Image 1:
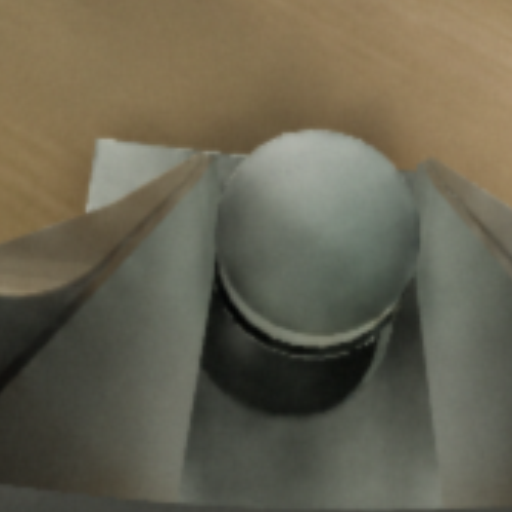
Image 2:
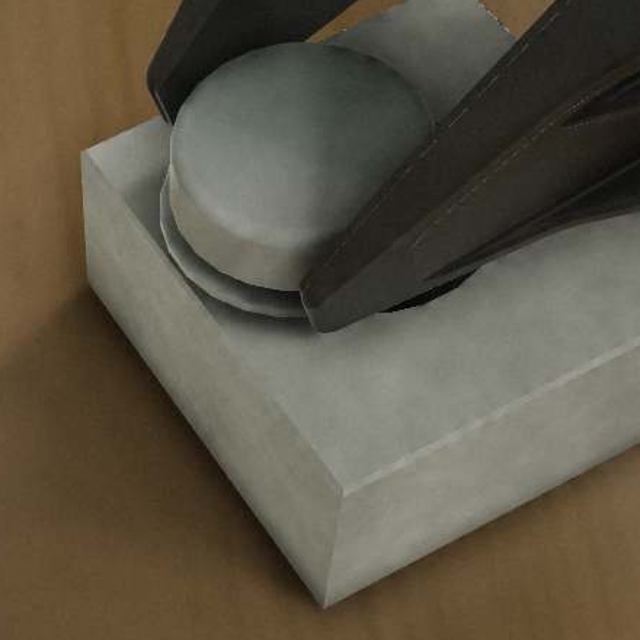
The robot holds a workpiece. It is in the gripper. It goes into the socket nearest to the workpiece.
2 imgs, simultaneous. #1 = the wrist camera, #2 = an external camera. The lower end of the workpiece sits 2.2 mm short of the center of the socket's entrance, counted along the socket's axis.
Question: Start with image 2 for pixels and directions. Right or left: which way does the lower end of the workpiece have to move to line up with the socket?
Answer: right
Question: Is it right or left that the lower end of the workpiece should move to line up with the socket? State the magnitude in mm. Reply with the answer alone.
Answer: right, 7.8 mm
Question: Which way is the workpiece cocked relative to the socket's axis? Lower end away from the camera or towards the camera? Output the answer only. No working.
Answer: away
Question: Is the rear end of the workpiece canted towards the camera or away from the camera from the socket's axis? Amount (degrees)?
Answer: towards, 3 deg
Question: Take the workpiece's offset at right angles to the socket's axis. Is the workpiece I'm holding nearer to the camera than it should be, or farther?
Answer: It's nearer than it should be.
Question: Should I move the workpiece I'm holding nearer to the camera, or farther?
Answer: I should move it farther.
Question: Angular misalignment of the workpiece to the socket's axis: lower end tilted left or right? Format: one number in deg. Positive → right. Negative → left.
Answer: -1
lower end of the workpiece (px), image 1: [311, 255]
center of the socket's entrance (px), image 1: [290, 310]
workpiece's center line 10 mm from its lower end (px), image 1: [318, 236]
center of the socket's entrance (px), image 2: [362, 206]
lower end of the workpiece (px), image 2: [293, 208]
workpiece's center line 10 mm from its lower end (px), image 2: [300, 156]
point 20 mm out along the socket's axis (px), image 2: [380, 89]
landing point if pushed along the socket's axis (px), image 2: [292, 220]
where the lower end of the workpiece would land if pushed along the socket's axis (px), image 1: [309, 258]
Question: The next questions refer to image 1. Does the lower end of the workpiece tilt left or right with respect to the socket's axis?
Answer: right
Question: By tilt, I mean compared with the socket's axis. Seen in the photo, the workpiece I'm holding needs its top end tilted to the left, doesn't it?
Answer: No
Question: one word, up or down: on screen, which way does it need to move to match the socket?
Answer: down
